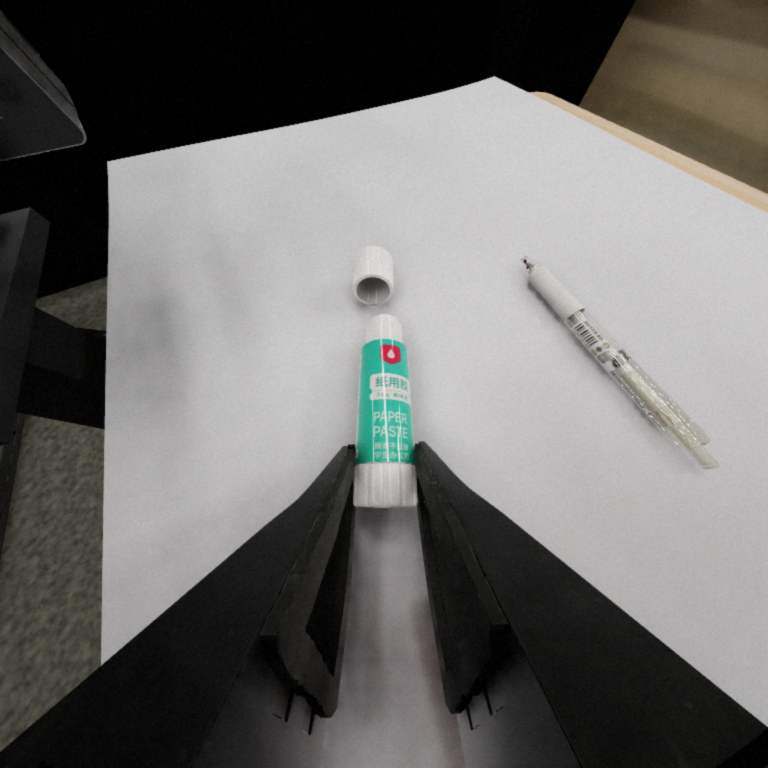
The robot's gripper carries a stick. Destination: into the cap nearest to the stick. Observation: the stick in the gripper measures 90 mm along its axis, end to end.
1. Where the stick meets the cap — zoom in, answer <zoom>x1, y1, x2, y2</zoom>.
<zoom>270, 210, 510, 450</zoom>
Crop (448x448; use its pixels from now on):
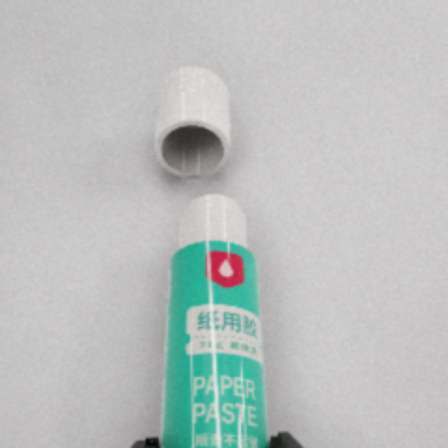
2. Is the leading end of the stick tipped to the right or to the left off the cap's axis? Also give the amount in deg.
0°
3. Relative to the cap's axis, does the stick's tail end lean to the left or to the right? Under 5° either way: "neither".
neither
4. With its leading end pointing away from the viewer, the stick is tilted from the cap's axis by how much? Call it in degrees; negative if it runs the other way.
+3
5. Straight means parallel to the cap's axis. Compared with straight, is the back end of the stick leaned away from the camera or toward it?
Toward the camera
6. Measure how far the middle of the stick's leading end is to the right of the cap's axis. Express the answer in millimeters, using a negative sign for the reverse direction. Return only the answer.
+7
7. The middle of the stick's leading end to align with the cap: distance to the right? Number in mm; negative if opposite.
-7
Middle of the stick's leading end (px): (212, 215)
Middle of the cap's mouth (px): (192, 151)
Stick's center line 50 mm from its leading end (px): (214, 370)
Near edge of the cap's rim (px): (192, 125)
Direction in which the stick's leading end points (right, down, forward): [-0.01, -0.89, 0.45]
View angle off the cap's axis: 44°
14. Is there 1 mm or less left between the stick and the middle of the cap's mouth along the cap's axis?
No
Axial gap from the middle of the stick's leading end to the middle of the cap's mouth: 28 mm
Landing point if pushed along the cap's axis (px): (212, 146)
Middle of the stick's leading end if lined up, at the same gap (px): (191, 219)
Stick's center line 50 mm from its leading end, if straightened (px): (214, 373)
